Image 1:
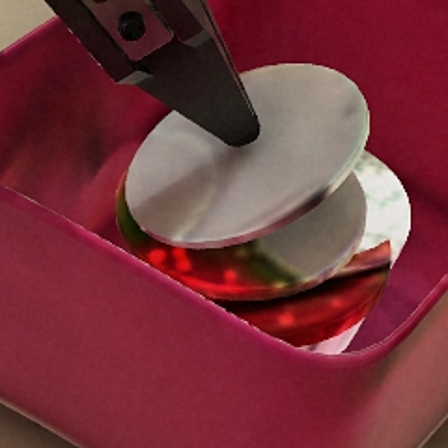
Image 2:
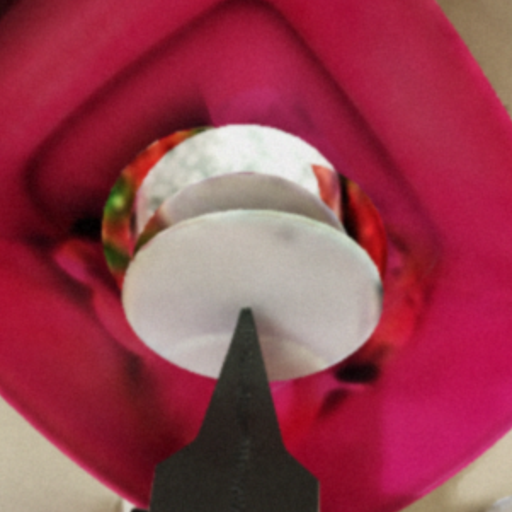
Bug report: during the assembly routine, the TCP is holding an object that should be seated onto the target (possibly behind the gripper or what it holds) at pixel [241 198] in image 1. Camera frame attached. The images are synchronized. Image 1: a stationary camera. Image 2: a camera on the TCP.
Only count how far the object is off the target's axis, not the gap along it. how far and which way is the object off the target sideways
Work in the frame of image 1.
0.8 mm right
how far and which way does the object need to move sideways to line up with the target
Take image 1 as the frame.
0.8 mm left
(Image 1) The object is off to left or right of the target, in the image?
Right
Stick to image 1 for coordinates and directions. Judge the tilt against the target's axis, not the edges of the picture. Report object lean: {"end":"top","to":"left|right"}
{"end":"top","to":"left"}
